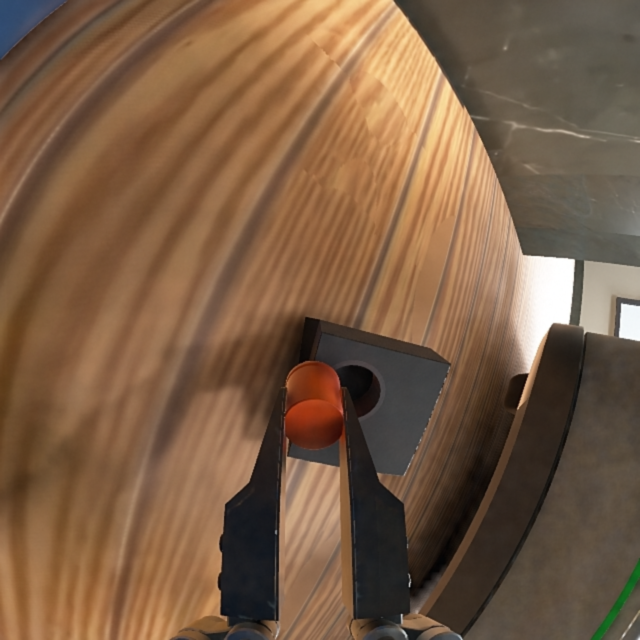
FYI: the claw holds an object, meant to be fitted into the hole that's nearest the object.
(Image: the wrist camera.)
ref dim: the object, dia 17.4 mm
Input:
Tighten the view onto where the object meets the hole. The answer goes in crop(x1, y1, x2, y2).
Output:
crop(200, 290, 450, 540)
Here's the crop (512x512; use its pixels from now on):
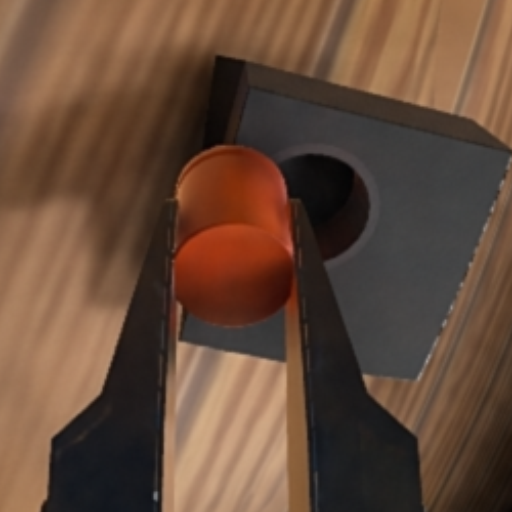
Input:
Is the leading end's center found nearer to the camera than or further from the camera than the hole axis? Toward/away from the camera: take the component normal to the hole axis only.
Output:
nearer
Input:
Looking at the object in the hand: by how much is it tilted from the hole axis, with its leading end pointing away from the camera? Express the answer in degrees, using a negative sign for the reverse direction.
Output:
-4.2
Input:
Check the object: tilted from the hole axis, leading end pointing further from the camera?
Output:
no
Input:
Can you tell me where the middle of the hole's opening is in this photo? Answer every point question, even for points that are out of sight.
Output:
x=310, y=211
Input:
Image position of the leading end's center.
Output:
x=231, y=194
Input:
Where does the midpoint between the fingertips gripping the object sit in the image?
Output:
x=232, y=199
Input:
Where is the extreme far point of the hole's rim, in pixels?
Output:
x=317, y=263
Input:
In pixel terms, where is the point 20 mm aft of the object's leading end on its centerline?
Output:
x=232, y=262
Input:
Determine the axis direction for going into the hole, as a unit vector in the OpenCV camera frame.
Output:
[-0.02, -0.18, 0.98]
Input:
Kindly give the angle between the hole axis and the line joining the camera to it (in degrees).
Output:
24.8°
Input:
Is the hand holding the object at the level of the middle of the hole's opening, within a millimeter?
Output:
yes
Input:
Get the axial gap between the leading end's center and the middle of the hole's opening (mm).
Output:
0.8 mm
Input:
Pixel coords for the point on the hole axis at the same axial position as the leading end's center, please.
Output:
x=310, y=212
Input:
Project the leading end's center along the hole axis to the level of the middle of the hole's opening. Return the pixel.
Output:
x=231, y=193
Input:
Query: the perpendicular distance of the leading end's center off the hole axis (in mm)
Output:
13.2 mm
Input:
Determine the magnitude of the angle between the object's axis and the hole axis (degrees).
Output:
4.2°
